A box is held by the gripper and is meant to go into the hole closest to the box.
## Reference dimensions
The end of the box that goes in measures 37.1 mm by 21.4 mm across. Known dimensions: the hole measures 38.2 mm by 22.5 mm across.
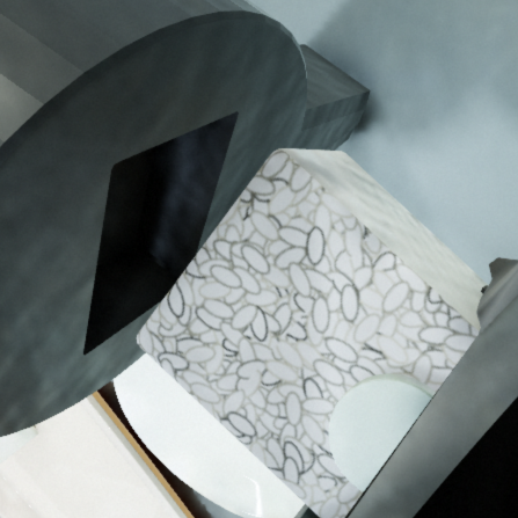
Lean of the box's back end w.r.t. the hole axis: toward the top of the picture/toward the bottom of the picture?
down
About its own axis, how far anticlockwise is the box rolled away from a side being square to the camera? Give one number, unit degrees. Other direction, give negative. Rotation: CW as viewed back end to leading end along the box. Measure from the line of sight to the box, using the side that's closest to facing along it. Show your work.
Across its leading end, its midline runs from (177, 321) to (312, 145)
Square to the camera, that would run from (148, 326) to (327, 156)
So it's rolled about 27° anticlockwise
=> 27
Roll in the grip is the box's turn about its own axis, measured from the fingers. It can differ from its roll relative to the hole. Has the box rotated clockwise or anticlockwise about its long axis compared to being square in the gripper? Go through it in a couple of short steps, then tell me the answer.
Across its leading end, its midline runs from (177, 321) to (312, 145)
Square in the fingers, that would run from (185, 318) to (306, 145)
So it's rolled about 6° clockwise
=> clockwise
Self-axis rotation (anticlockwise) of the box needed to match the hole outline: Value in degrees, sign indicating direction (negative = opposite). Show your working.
Across its leading end, its midline runs from (177, 321) to (312, 145)
Matched to the hole, that would run from (207, 305) to (285, 151)
So it's rolled about 21° clockwise
=> 21
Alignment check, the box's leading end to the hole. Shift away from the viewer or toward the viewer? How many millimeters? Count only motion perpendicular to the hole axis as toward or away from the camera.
toward, 2.4 mm
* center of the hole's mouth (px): (158, 237)
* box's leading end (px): (241, 238)
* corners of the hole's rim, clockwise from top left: (112, 164), (239, 110), (187, 282), (82, 357)
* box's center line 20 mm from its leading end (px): (336, 326)
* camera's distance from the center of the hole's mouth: 9.6 cm
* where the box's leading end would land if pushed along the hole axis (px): (194, 205)
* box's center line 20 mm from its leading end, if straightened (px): (347, 313)
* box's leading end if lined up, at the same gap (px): (207, 271)
